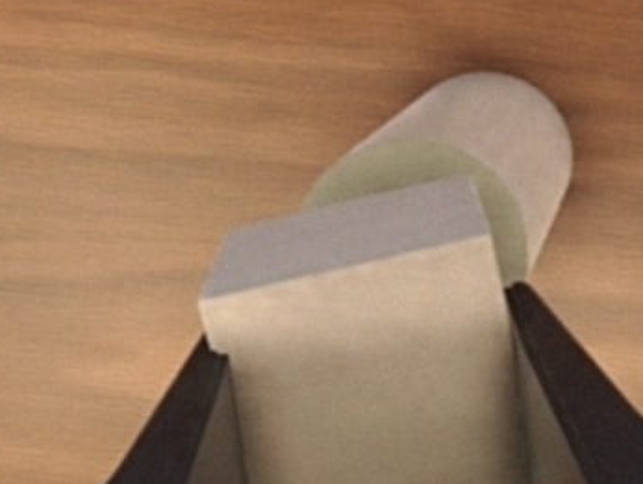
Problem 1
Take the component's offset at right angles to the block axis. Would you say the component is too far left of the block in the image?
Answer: Yes

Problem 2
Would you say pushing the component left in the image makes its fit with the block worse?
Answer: Yes

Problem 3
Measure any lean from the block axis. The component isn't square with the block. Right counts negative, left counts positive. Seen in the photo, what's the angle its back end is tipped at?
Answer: -4°

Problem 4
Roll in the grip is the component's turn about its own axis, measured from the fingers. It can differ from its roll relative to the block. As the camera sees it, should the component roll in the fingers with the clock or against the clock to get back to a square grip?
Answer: with the clock

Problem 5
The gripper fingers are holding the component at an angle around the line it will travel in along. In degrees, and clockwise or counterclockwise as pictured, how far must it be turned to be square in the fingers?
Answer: 6 degrees, clockwise

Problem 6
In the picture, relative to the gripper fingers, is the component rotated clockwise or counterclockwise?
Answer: It's rotated counterclockwise.

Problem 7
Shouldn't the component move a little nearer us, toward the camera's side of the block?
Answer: Yes
